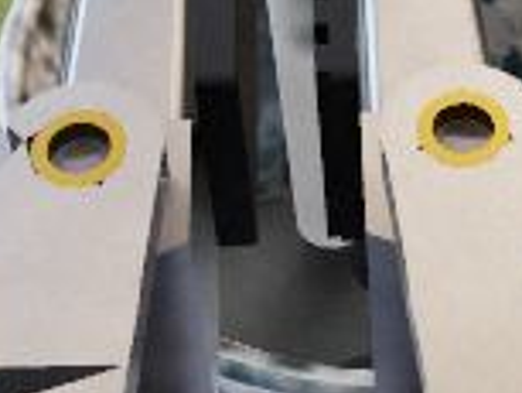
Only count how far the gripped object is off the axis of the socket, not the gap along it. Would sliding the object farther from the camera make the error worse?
Yes
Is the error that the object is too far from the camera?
Yes
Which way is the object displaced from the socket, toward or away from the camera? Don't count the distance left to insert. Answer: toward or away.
away
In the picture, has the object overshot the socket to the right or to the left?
It has overshot to the left.
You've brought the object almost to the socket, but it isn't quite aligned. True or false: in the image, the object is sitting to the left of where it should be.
True
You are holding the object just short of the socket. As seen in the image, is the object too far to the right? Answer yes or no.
No
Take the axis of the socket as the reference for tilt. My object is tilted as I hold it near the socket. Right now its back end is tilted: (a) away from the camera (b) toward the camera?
b
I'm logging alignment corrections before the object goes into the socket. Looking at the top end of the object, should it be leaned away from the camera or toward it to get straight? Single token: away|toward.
away
